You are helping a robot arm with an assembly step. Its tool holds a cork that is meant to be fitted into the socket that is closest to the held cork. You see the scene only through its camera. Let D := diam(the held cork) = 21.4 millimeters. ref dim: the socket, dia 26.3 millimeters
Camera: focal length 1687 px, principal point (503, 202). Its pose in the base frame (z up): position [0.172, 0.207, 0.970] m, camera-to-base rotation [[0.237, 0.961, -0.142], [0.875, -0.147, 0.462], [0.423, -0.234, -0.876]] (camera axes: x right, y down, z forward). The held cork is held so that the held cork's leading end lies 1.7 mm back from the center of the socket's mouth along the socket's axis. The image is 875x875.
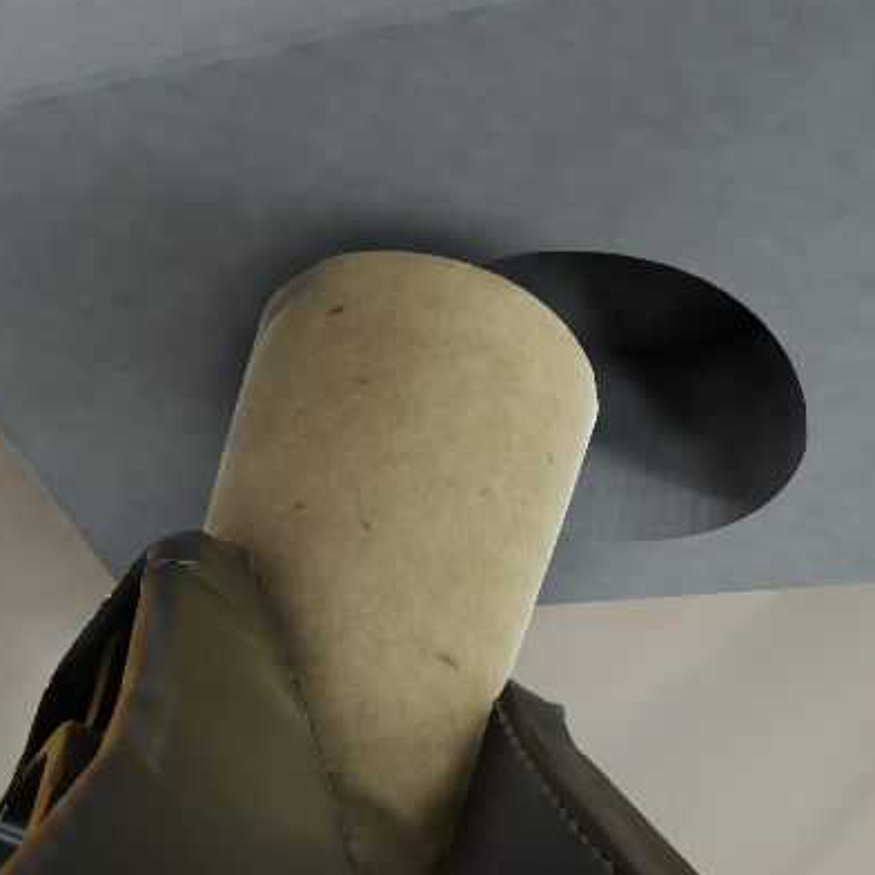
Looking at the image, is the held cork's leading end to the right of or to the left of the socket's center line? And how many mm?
10.8 mm left
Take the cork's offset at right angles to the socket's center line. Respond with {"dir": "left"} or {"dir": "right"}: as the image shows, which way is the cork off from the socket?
{"dir": "left"}
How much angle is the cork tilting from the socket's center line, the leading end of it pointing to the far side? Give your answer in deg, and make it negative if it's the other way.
-4
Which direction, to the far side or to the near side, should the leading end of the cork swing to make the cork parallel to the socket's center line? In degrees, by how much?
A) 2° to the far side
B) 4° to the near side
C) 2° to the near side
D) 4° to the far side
D
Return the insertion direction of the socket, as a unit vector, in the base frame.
[-0.68, 0.60, -0.42]
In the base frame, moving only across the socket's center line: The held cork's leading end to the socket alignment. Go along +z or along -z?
+z
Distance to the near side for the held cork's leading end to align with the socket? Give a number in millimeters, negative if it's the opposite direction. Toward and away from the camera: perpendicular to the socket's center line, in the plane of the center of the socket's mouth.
-1.4
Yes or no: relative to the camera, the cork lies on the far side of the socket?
No
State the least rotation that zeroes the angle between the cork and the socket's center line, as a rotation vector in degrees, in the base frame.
[-2, -3, -1]
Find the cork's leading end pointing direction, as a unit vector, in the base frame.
[-0.72, 0.60, -0.36]
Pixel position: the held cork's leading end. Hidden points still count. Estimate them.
(429, 368)
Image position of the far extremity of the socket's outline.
(560, 531)
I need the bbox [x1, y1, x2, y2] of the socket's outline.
[394, 250, 806, 540]
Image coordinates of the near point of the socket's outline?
(644, 257)
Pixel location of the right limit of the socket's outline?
(804, 458)
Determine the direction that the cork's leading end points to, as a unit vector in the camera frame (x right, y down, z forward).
[0.20, -0.69, 0.69]
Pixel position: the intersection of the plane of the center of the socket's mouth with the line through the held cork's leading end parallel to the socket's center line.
(435, 349)
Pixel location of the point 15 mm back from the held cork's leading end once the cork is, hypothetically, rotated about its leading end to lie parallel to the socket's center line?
(369, 562)
